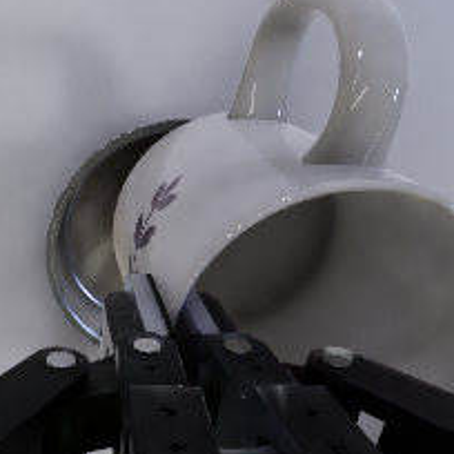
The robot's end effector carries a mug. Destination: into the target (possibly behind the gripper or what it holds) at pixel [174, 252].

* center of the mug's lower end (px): x=222, y=225
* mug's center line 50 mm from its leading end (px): x=265, y=276
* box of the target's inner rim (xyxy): [53, 127, 296, 357]
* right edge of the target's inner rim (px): x=295, y=252
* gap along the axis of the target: 0.5 mm
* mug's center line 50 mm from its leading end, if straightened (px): x=265, y=277
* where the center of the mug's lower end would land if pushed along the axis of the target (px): x=221, y=225

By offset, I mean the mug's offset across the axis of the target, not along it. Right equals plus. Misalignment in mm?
16.9 mm

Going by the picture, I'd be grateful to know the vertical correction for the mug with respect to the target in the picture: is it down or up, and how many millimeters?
Down, 10.8 mm

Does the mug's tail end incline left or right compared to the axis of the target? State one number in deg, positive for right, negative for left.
0
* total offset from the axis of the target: 20.0 mm
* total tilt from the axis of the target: 1 degree
